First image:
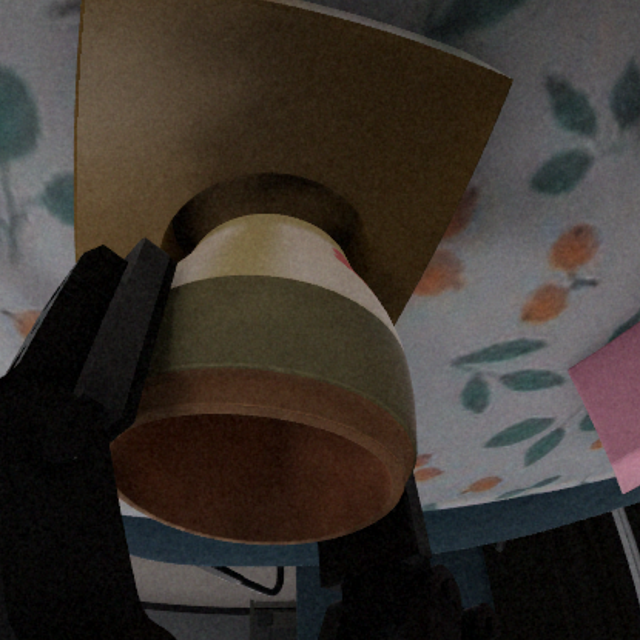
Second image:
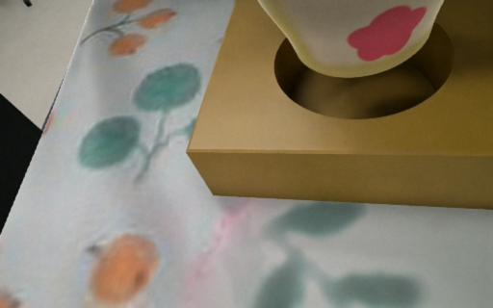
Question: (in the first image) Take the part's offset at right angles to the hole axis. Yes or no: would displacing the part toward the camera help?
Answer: No

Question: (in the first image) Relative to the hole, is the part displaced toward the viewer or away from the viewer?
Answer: Toward the viewer

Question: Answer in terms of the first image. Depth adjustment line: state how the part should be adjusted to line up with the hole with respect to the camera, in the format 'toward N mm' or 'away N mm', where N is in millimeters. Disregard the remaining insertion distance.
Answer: away 1.3 mm

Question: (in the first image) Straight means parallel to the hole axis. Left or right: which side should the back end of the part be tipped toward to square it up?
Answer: Right

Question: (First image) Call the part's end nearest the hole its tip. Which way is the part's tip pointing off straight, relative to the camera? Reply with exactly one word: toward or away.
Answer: away

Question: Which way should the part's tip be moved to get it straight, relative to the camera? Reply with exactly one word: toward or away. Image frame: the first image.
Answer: toward
